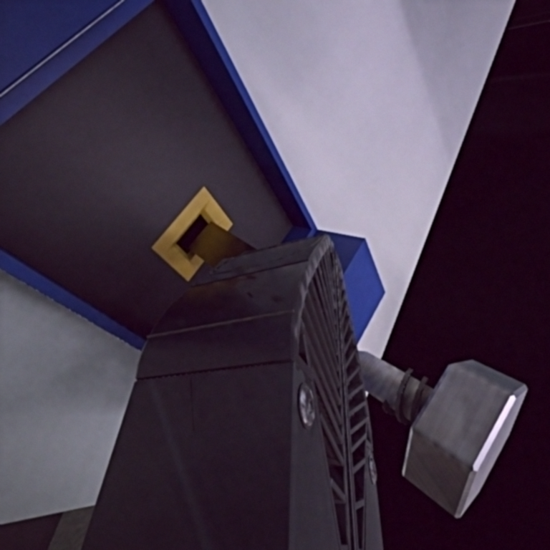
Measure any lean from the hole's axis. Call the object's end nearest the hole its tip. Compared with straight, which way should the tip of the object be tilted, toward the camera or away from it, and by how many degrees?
Toward the camera, 4°
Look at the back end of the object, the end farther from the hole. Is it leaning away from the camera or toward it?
Toward it
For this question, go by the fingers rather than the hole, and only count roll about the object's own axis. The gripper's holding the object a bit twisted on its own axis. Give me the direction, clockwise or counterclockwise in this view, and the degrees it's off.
Counterclockwise, 8°
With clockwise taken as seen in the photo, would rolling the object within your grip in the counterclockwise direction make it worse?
Yes
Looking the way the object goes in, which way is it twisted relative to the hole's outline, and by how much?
Counterclockwise, 6°
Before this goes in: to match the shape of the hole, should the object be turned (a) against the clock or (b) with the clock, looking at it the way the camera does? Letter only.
b
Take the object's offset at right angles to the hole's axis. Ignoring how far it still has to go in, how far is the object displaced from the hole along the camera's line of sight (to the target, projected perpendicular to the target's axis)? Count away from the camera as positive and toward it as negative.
+2.1 mm
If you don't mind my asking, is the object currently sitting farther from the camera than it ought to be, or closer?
farther
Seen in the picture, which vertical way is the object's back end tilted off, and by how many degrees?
Down, 11°
